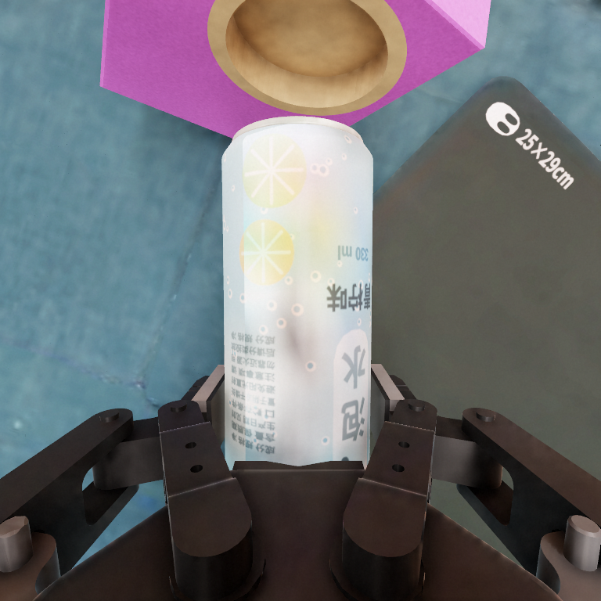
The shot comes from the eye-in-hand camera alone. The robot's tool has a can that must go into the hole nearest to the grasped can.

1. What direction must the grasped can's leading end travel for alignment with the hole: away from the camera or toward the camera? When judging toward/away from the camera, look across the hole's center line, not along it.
away
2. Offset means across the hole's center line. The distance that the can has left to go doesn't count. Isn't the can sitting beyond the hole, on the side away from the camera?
No
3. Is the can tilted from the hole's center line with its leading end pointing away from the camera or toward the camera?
toward
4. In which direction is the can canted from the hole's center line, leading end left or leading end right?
left
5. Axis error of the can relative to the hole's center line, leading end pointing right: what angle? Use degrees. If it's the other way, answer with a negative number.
-8
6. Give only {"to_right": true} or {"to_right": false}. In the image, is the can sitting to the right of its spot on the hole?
{"to_right": true}
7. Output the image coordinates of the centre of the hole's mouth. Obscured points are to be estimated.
(306,60)
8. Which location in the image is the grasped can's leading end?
(297,145)
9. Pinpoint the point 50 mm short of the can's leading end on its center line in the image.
(296,279)
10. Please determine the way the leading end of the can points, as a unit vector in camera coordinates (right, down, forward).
[0.01, -1.00, -0.06]
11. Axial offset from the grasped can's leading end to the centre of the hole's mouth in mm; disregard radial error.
34 mm
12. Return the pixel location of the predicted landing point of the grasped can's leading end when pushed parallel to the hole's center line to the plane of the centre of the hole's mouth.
(309,55)
